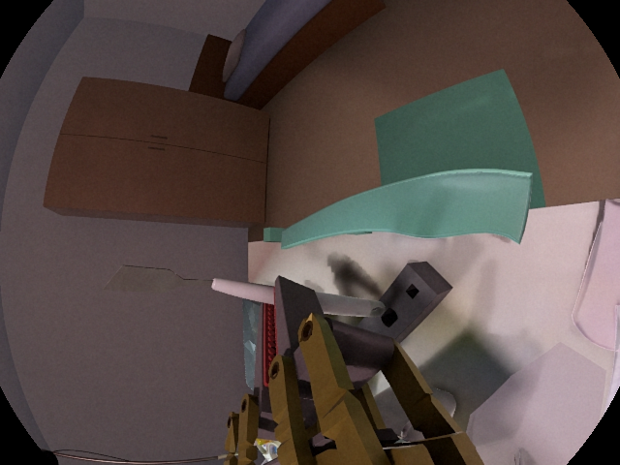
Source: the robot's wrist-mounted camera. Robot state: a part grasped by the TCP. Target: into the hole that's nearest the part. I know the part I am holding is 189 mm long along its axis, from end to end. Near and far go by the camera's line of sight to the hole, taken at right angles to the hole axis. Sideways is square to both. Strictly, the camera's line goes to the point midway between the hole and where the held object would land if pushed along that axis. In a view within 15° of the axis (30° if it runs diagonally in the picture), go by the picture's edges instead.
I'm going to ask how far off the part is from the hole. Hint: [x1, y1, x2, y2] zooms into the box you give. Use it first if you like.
[300, 260, 400, 360]
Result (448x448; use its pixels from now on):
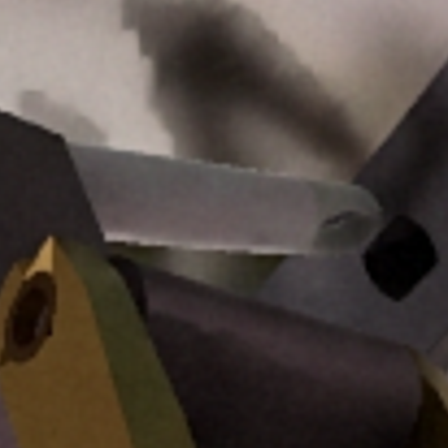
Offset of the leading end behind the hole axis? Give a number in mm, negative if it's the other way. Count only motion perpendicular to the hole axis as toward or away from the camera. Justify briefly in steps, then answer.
Leading end at (369, 222), hole at (399, 258)
Gap along the axis ≈ 3.7 mm
Pushed straight in, it lands at (381, 218)
Its miss has a component of 4.9 px away from the viewer
Scale that way ≈ 4.31 px/mm
Offset = 4.9 / 4.31 = 1.1 mm
Final answer: 1.1
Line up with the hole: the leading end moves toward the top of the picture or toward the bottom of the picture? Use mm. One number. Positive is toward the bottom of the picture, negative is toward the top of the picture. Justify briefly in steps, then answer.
Leading end at (369, 222), hole at (399, 258)
Gap along the axis ≈ 3.7 mm
Pushed straight in, it lands at (381, 218)
Its miss has a component of 43.7 px toward the top of the picture
Scale that way ≈ 5.16 px/mm
Offset = 43.7 / 5.16 = 8.5 mm
Final answer: 8.5
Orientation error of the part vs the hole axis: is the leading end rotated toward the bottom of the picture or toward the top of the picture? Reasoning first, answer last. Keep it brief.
Leading end at (369, 222)
50 mm back along its center line: (179, 203)
If it were straight, that would be at (180, 278)
The difference has a component of 70.9 px toward the top of the picture
At about 6.36 px/mm, that's 70.9 / 6.36 = 11.1 mm
Its rear end leans asin(11.1 / 50) = 13° that way, so its leading end points toward the bottom of the picture
Final answer: down
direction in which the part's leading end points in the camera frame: [0.79, 0.28, 0.55]
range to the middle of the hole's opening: 20.7 cm
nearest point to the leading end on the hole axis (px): (388, 262)
